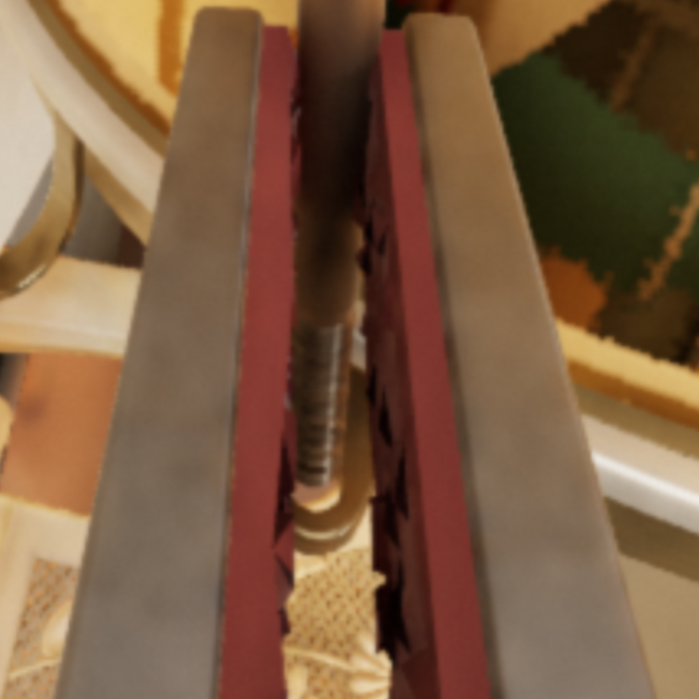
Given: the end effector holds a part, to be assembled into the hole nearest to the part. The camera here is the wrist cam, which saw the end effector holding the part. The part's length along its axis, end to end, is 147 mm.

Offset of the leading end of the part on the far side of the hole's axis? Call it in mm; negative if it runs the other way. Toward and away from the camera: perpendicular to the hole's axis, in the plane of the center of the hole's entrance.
0
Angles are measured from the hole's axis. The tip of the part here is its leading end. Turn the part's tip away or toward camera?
away
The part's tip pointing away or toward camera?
toward
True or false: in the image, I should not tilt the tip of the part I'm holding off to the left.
False
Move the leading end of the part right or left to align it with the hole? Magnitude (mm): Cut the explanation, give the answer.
Right, 1 mm
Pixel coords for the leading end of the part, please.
(312, 459)
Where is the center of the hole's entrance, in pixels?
(314, 473)
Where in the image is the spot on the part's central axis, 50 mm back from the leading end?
(336, 92)
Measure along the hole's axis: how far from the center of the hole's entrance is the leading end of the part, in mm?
3 mm
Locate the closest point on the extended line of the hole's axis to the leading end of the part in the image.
(318, 458)
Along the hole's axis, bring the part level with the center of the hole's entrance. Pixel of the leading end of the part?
(308, 474)
